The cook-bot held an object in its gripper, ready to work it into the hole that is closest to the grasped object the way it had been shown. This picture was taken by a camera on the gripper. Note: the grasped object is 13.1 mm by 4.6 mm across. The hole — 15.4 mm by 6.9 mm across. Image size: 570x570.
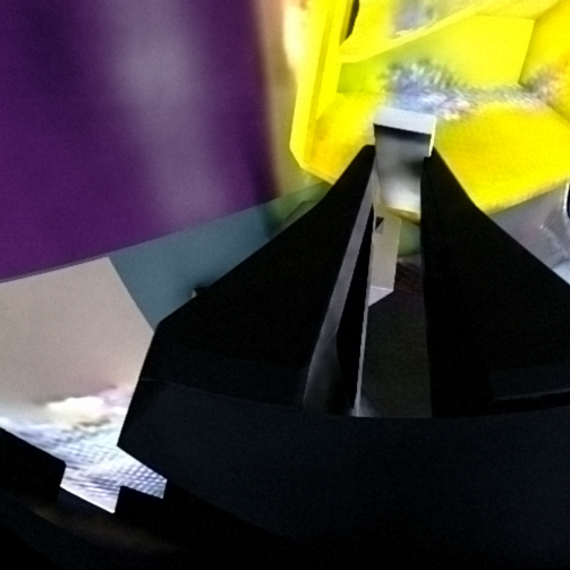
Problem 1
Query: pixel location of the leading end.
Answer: (402, 202)

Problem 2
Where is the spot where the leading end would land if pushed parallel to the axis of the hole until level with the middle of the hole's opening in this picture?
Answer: (381, 228)

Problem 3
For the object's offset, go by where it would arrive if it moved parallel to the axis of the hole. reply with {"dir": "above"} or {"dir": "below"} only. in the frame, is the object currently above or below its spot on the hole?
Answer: {"dir": "below"}

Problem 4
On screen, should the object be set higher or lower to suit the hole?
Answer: higher

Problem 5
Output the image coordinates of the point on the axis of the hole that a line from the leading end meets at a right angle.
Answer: (381, 195)

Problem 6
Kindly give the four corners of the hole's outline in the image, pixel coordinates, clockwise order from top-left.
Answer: (344, 209), (384, 217), (382, 234), (341, 225)

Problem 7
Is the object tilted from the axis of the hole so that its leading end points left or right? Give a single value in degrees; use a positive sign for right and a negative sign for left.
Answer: 15.0

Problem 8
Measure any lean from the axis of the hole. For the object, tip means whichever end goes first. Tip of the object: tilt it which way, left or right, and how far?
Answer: 15.0° to the left

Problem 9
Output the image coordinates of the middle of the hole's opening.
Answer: (363, 222)

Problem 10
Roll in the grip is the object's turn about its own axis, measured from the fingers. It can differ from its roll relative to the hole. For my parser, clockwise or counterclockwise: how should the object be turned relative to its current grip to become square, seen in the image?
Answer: counterclockwise

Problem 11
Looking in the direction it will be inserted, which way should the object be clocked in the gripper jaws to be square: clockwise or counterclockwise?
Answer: Counterclockwise

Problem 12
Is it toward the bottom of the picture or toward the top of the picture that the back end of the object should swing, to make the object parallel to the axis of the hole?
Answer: up

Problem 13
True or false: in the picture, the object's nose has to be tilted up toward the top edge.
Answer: False

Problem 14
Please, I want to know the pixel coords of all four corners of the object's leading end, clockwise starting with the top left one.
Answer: (383, 192), (423, 200), (421, 213), (380, 205)

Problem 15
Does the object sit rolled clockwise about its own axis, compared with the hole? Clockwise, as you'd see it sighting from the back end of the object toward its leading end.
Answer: yes

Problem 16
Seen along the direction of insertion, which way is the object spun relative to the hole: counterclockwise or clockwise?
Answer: It's spun clockwise.

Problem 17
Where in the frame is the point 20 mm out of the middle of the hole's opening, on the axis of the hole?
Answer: (375, 203)

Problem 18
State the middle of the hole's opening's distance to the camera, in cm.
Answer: 17.2 cm

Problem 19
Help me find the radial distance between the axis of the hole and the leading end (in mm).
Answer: 7.1
